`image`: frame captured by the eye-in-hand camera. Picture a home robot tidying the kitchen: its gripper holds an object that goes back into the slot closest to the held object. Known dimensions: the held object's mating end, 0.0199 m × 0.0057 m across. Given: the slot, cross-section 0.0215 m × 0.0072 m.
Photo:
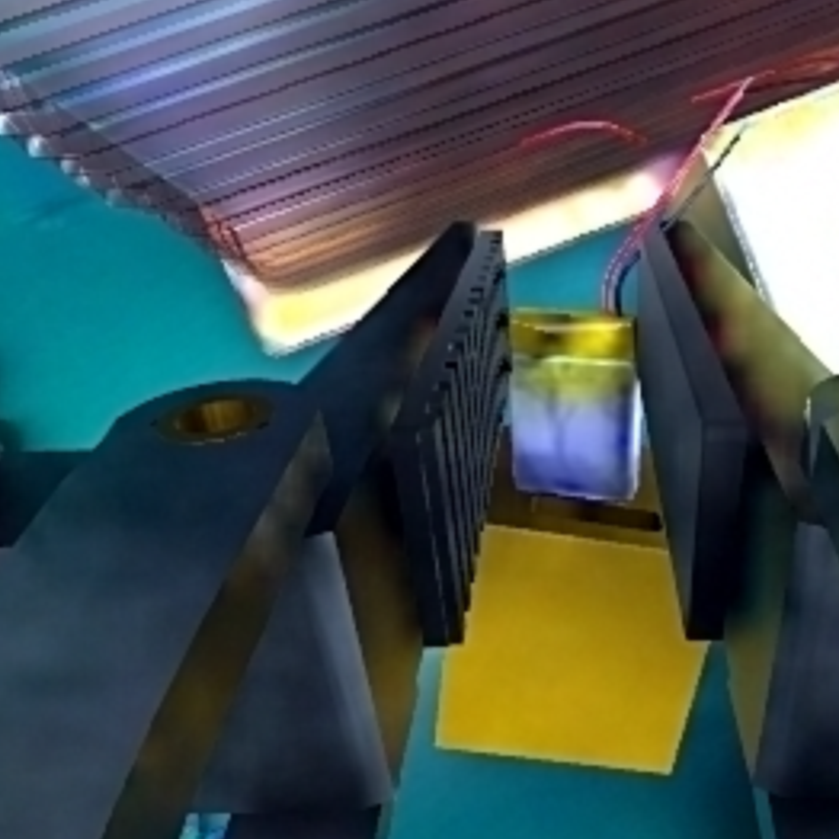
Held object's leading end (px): (576, 491)
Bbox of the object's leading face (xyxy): [513, 478, 638, 505]
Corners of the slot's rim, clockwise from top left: (532, 493), (659, 512), (663, 533), (529, 513)
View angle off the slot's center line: 63 deg
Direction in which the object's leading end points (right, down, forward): [0.01, 0.88, 0.48]
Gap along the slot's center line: 1.7 mm
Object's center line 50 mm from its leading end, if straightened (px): (635, 160)
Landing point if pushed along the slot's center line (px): (574, 500)
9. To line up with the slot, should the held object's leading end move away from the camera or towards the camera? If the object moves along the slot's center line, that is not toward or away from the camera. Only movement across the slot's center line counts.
Towards
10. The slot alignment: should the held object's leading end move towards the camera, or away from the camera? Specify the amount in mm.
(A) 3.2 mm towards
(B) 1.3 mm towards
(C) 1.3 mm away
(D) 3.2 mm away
A
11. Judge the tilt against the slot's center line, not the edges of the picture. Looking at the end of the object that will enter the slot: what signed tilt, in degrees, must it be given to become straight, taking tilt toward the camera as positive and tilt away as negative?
2°
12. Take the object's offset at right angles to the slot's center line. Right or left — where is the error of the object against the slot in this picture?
Left
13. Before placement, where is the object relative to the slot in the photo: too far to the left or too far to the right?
It's too far to the left.
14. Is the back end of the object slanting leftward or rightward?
It slants leftward.
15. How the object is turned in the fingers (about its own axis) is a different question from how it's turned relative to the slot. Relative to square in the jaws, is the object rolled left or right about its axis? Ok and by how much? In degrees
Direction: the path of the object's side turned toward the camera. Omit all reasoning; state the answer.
Left, 15 deg
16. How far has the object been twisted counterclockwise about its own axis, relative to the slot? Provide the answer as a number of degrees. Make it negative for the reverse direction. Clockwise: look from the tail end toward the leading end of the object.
-14
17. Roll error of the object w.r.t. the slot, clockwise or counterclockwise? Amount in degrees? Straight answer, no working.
Clockwise, 14 deg
